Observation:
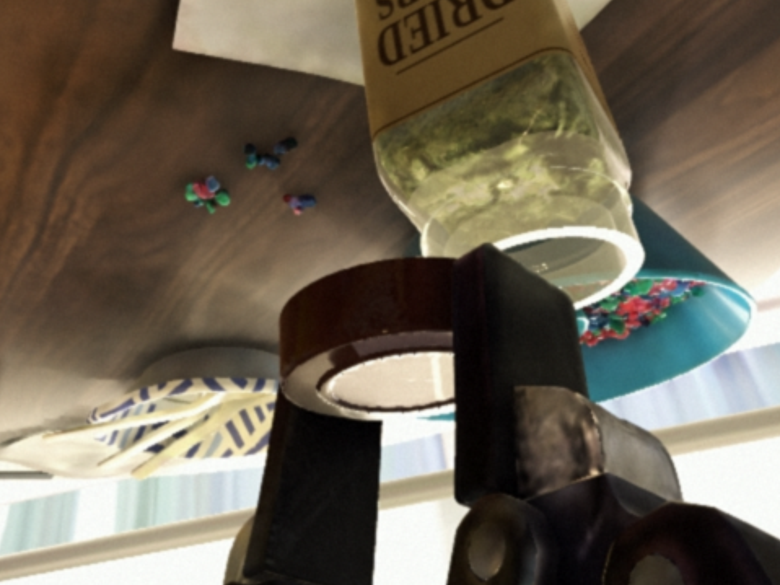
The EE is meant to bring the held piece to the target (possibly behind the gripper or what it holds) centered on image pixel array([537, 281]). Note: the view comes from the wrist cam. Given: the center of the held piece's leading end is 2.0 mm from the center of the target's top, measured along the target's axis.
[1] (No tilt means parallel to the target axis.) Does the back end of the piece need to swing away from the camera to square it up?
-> Yes

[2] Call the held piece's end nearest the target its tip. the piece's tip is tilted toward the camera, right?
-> no

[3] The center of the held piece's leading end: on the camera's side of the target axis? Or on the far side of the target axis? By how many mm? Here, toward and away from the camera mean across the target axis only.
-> Far side, 0.4 mm

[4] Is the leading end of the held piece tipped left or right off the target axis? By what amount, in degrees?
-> Right, 1°

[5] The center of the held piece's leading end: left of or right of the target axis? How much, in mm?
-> Left, 25.0 mm

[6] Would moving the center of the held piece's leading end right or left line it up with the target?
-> Right

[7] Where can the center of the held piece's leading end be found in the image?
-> (404, 316)

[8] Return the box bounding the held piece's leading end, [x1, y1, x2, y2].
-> [279, 254, 526, 362]

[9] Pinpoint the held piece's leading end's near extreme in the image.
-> (380, 258)

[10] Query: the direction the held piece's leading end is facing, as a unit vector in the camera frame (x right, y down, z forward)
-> [-0.09, -0.82, 0.56]

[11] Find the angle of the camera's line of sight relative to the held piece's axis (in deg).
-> 65°

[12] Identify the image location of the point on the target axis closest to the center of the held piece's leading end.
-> (540, 291)
